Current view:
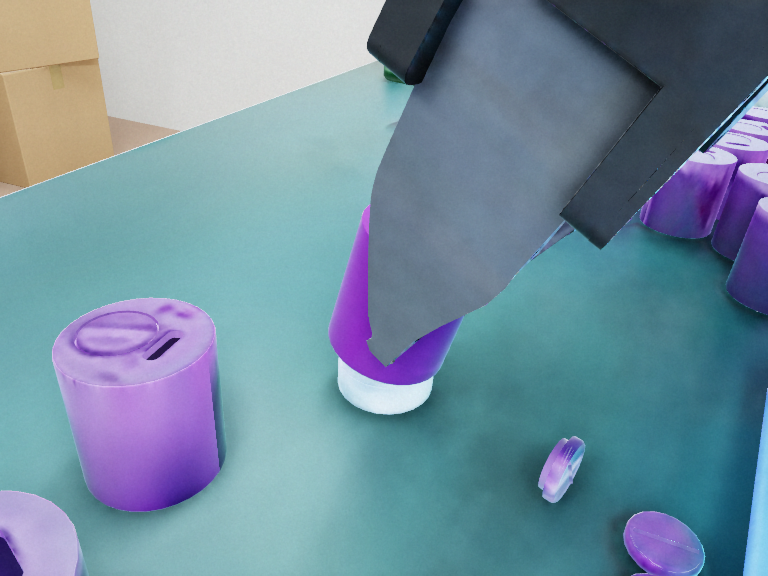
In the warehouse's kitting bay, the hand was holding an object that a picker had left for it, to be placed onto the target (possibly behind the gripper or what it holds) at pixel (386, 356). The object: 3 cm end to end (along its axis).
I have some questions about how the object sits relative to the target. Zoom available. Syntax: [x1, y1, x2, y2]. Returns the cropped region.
[290, 250, 490, 450]
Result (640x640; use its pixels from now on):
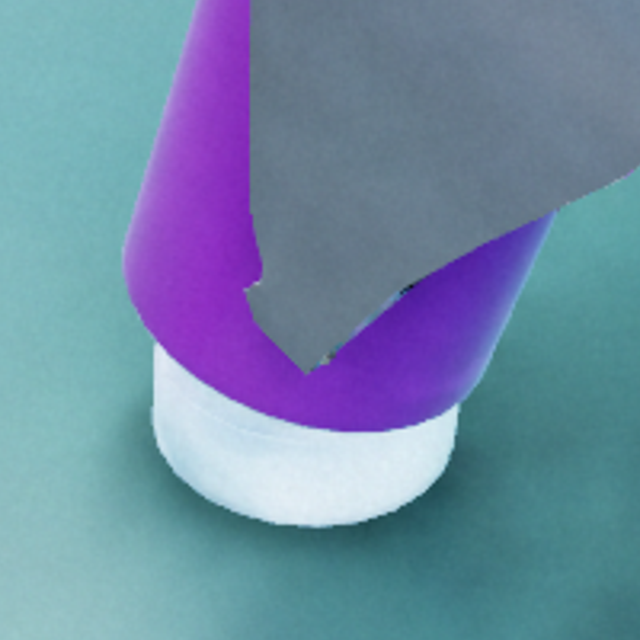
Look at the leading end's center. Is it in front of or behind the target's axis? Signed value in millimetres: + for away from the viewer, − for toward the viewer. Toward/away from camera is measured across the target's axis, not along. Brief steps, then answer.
Leading end at (307, 294), target at (309, 341)
Gap along the axis ≈ 6.0 mm
Pushed straight on, it lands at (302, 361)
Its miss has a component of 19.9 px toward the viewer
Scale that way ≈ 8.26 px/mm
Offset = 19.9 / 8.26 = 2.4 mm
So: -2.4
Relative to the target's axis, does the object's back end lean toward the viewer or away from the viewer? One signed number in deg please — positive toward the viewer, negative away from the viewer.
4
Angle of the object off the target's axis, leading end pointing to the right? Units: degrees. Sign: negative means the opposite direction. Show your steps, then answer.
Leading end at (307, 294)
10 mm back along its center line: (347, 188)
If it were straight, that would be at (316, 176)
The difference has a component of 31.8 px to the right
At about 14.52 px/mm, that's 31.8 / 14.52 = 2.2 mm
Its back end leans asin(2.2 / 10) = 13° that way, so its leading end points to the left
So: -13
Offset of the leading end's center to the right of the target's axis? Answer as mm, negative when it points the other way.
-0.4
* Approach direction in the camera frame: [-0.06, 0.86, 0.51]
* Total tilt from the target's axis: 13 degrees
